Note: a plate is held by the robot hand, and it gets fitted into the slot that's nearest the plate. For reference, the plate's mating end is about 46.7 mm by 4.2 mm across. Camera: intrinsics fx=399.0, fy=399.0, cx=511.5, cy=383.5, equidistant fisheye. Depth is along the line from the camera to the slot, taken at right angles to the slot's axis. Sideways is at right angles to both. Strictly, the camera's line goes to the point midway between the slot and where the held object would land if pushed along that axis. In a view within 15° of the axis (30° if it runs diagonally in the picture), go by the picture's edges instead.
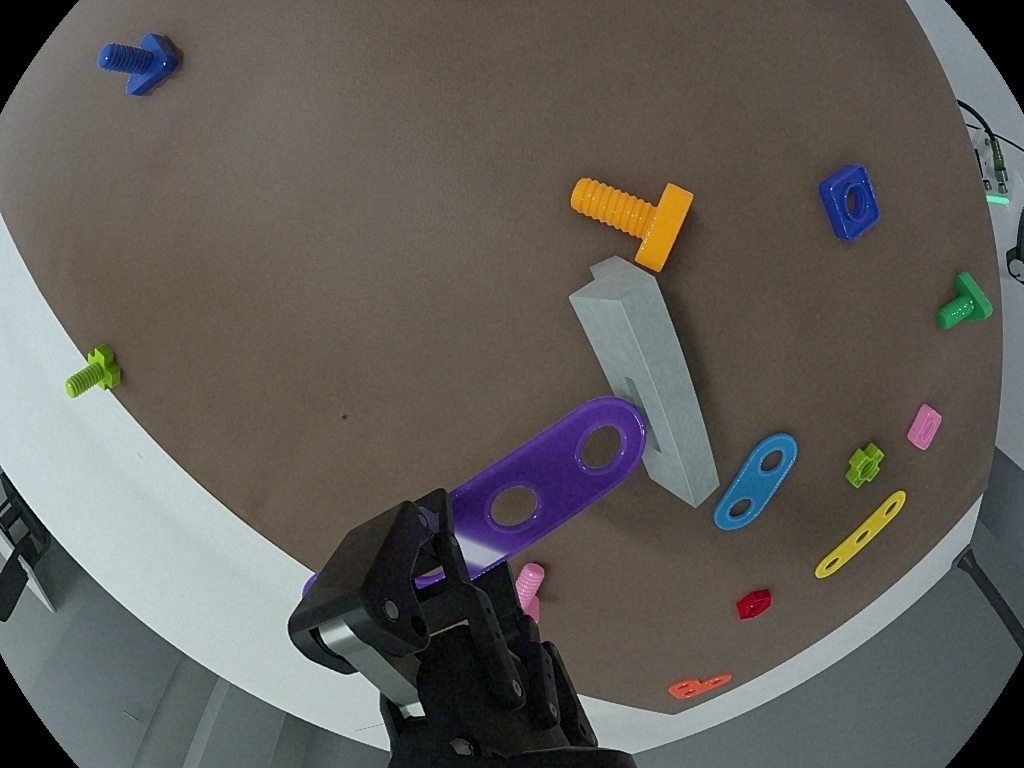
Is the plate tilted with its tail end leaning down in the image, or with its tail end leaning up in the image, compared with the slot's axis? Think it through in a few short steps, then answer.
Leading end at [642, 417]
50 mm back along its center line: [562, 474]
If it were straight, that would be at [565, 478]
The difference has a component of 5.7 px up in the image
At about 2.05 px/mm, that's 5.7 / 2.05 = 2.8 mm
Its tail end leans asin(2.8 / 50) = 3° that way, so its leading end points down in the image
=> up
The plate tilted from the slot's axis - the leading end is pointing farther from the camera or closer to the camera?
closer
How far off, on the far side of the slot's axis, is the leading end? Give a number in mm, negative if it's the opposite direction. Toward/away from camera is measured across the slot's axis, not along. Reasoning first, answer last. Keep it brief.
Leading end at [642, 417], slot at [644, 416]
Gap along the axis ≈ 1.0 mm
Pushed straight in, it lands at [643, 416]
Its miss has a component of 0.3 px farther from the camera
Scale that way ≈ 0.75 px/mm
Offset = 0.3 / 0.75 = 0.4 mm
=> 0.4
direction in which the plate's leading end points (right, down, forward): [0.84, -0.54, 0.10]
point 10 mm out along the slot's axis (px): [630, 428]
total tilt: 5°
